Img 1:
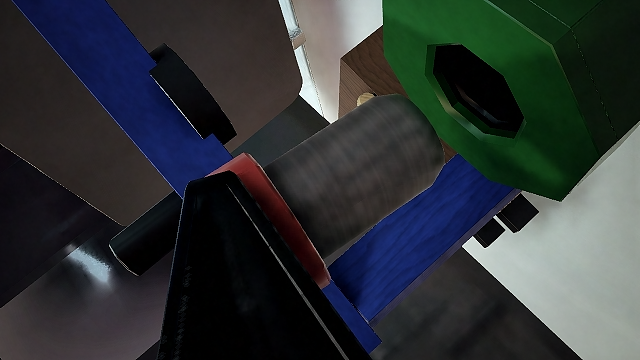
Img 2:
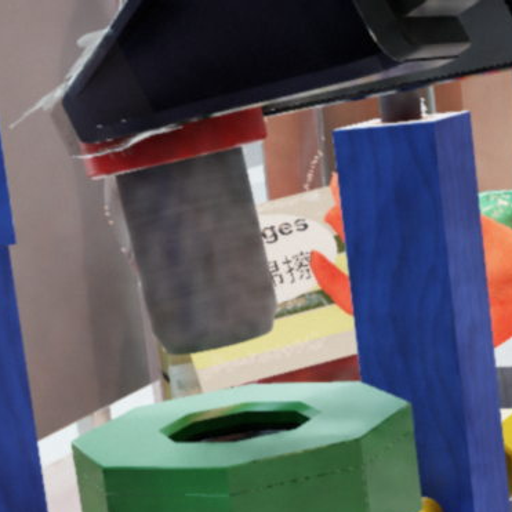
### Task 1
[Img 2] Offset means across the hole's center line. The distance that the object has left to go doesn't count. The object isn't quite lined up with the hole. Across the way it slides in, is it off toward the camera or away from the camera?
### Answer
away
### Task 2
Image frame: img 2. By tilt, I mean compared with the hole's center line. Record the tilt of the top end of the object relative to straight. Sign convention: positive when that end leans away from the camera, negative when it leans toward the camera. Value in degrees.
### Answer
4°
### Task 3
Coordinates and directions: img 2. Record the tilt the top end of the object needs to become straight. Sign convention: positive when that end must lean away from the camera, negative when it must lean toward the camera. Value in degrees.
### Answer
-4°
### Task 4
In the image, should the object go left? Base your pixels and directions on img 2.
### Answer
No
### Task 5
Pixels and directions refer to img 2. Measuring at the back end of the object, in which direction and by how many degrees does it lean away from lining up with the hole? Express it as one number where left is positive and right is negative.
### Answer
+6°
